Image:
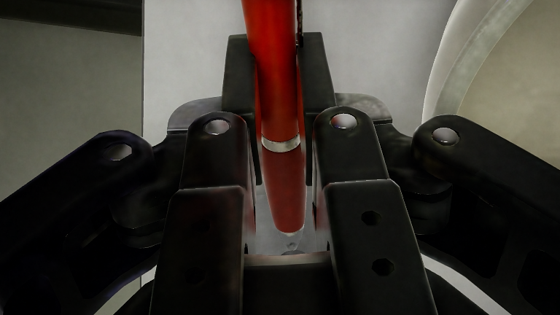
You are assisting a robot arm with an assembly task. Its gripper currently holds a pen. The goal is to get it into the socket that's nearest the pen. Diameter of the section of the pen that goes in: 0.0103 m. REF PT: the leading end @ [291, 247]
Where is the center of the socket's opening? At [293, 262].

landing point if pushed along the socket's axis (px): [293, 261]
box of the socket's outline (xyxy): [276, 249, 310, 276]
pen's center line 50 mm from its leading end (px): [281, 142]
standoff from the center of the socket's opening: 8 mm
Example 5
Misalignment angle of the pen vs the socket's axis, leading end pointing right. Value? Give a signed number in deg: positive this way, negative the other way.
-1
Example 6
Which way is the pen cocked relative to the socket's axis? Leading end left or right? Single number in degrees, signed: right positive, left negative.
-1
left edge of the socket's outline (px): [277, 264]
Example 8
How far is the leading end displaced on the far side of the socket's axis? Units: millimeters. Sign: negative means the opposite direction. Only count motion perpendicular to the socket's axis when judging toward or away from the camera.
0
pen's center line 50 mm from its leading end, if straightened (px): [277, 134]
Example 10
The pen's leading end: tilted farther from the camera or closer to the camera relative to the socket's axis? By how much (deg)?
farther, 5°
